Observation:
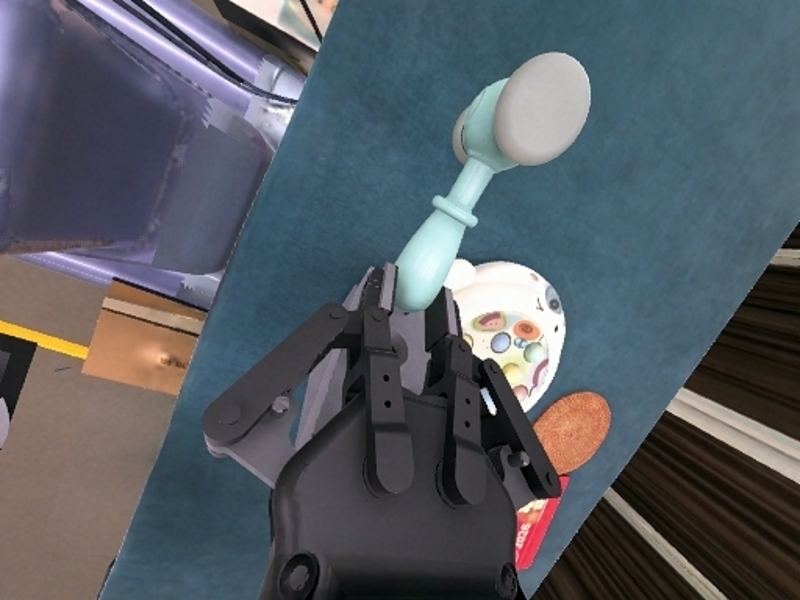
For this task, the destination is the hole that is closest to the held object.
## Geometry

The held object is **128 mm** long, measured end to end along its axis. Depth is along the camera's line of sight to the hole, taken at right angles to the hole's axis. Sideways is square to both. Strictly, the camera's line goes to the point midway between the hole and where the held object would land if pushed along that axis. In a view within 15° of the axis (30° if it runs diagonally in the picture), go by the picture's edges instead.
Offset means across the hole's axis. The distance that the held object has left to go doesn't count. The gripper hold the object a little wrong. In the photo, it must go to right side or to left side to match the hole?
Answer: Right side
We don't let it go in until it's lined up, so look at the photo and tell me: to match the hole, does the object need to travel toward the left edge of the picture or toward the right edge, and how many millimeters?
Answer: Toward the right edge, 10.5 mm
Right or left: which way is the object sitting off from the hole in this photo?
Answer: left
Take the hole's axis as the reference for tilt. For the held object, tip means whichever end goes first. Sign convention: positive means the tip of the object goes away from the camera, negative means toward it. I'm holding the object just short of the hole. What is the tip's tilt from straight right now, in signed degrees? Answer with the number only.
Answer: -17
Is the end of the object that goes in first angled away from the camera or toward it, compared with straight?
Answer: toward
